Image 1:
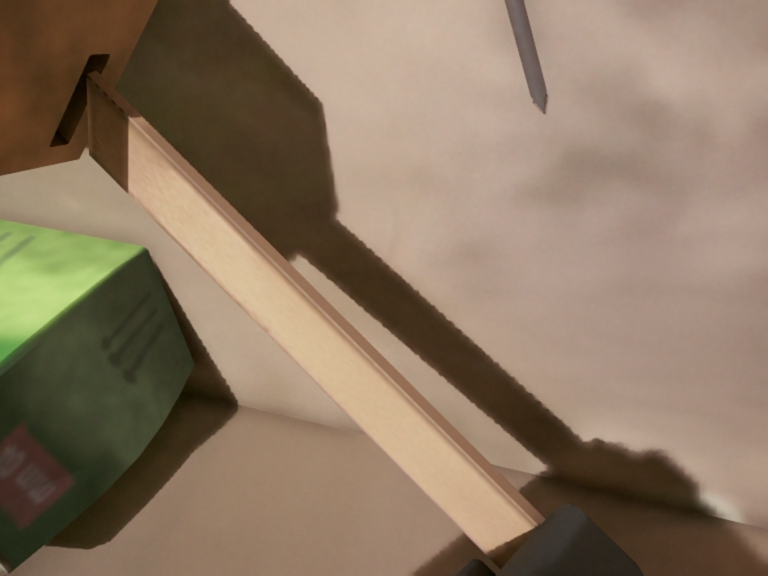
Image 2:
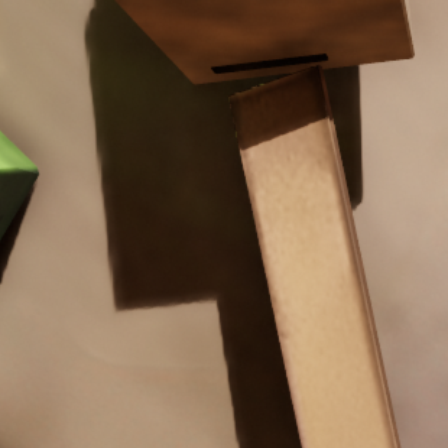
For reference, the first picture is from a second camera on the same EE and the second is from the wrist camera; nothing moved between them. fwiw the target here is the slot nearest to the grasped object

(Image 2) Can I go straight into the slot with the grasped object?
No. Swing the grasped object's back end 5° left, pivoting on its leading end. Roll it 20° clockwise, as seen from its back end. Then slide it straight in.
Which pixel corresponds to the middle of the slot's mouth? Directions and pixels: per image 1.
(78, 102)
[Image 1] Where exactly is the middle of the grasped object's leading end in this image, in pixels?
(92, 115)
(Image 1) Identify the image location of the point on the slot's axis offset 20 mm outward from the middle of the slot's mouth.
(160, 196)
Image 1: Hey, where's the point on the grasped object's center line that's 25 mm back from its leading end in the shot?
(200, 223)
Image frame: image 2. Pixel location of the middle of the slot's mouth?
(270, 63)
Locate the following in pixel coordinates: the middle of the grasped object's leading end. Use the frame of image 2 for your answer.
(274, 81)
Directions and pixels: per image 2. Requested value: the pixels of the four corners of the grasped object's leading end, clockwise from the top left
(227, 95), (317, 64), (322, 66), (233, 97)
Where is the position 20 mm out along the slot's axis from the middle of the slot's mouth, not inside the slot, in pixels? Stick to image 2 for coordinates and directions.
(283, 178)
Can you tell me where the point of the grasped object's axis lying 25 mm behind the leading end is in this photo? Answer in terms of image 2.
(303, 221)
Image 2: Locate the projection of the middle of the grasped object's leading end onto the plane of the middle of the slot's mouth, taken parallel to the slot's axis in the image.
(272, 63)
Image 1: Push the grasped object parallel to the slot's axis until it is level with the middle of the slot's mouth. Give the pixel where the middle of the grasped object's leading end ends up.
(79, 101)
